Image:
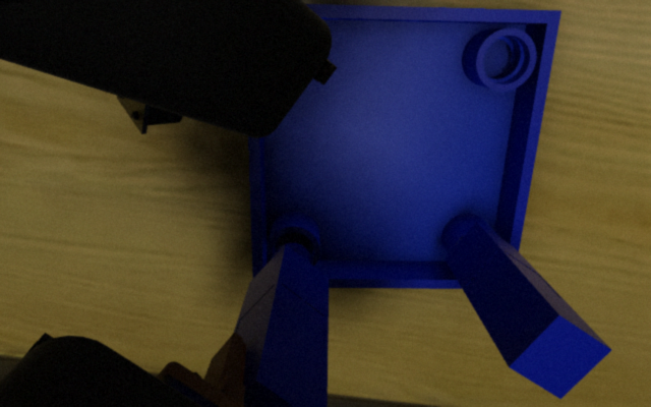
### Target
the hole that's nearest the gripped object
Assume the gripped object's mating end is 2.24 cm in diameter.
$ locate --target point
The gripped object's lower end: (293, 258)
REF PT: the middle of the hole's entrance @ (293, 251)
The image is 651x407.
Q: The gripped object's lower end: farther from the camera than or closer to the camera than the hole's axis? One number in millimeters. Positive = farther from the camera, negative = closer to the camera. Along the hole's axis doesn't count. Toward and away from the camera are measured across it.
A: 0

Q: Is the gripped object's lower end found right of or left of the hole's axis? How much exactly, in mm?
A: 0 mm

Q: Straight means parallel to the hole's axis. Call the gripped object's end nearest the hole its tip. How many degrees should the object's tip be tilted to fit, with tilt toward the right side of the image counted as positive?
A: -2°

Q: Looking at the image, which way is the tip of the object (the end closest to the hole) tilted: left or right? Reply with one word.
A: right

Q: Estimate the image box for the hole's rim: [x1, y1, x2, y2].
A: [272, 232, 314, 269]

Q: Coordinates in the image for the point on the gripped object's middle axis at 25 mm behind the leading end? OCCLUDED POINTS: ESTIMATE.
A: (289, 280)

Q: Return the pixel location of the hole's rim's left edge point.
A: (272, 249)

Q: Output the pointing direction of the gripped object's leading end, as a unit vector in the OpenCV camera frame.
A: [0.01, -0.35, 0.94]

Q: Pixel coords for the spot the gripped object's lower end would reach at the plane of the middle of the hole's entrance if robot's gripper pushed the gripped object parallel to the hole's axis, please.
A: (293, 250)

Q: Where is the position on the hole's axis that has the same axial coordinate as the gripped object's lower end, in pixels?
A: (292, 258)

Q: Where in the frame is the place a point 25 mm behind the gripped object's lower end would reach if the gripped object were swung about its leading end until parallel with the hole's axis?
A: (291, 279)

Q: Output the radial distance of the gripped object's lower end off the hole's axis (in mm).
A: 0
